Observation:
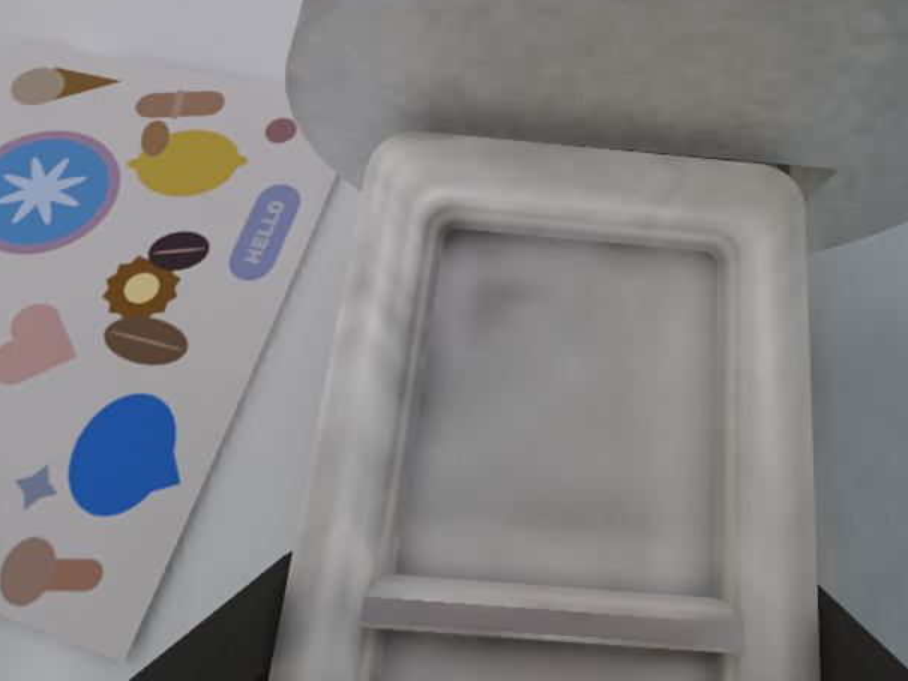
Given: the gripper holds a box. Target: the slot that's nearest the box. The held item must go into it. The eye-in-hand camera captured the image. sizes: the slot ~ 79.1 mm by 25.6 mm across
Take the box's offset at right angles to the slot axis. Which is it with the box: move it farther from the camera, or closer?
Move it farther from the camera, 11.8 mm.
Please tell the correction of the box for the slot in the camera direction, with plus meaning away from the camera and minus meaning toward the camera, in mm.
+11.8 mm
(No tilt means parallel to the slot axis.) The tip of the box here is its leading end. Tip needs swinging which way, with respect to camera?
Away from the camera.
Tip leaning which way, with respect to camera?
Toward the camera.
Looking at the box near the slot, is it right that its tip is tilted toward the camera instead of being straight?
Yes
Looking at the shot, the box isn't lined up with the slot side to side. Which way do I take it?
Right
